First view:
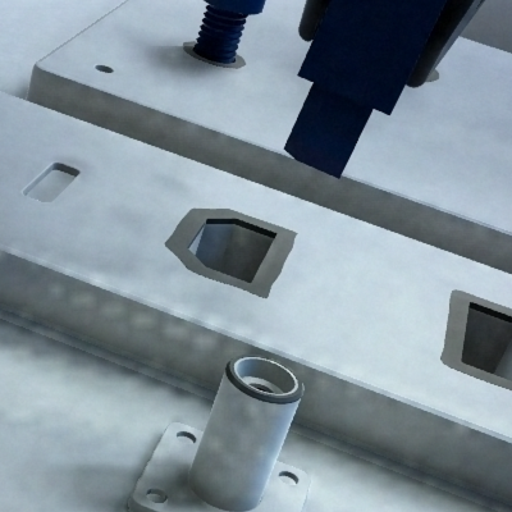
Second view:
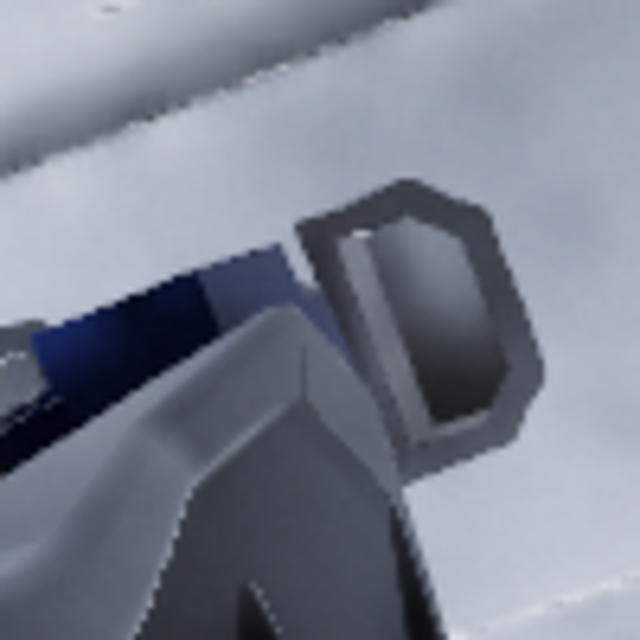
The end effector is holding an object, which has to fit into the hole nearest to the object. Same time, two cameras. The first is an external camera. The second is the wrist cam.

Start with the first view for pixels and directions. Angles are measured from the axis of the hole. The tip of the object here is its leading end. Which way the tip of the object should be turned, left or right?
It should be turned to the right.

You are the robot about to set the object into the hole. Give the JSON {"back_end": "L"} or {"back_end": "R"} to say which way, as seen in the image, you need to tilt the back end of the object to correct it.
{"back_end": "L"}

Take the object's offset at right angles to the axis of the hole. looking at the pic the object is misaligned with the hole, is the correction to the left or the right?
to the left
